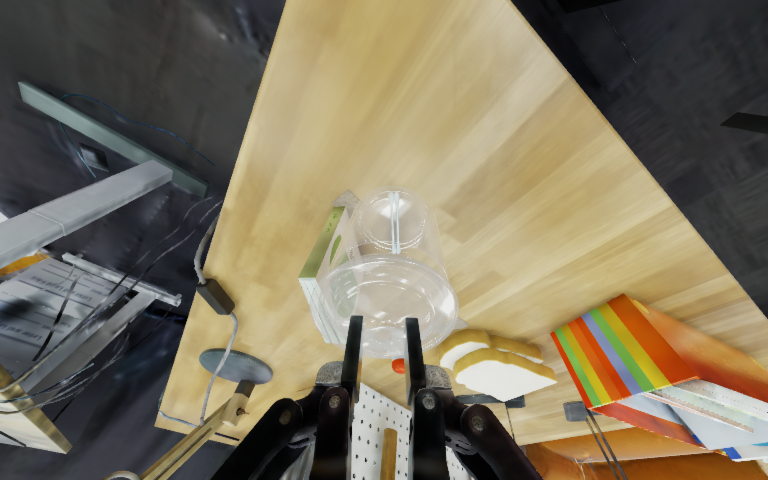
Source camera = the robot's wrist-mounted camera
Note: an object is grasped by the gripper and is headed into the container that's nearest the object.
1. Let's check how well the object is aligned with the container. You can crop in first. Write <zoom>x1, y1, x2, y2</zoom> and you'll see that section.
<zoom>260, 180, 470, 390</zoom>
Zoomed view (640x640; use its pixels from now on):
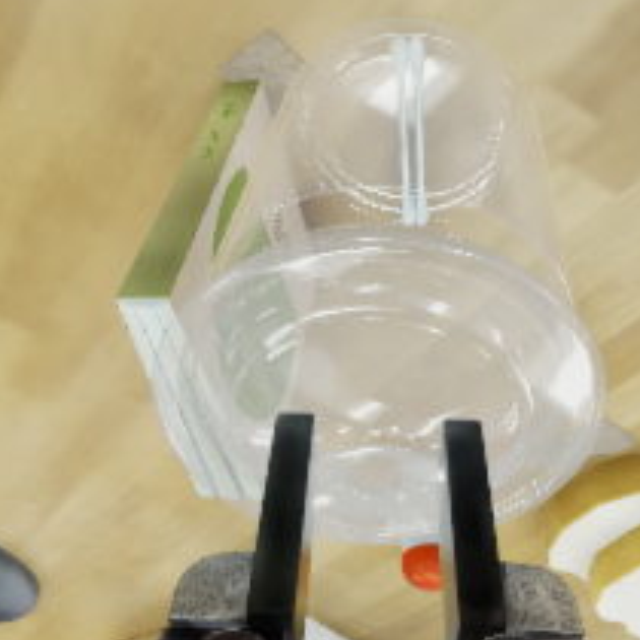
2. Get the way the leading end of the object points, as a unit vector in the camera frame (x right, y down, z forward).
[0.02, -0.54, 0.84]
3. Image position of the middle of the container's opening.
(388, 329)
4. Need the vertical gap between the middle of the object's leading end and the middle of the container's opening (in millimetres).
17.0
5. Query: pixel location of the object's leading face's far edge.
(369, 490)
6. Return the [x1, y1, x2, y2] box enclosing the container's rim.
[211, 189, 571, 432]
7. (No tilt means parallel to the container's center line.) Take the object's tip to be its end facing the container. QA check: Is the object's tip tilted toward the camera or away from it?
The tip is tilted 6° away from the camera.
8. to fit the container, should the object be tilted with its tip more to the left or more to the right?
right
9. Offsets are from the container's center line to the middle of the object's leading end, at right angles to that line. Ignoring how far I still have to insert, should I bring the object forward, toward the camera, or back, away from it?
I should bring it back.
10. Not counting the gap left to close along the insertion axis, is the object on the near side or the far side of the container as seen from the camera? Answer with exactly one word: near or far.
near
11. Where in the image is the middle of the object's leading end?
(379, 374)
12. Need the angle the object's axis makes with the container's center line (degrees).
7
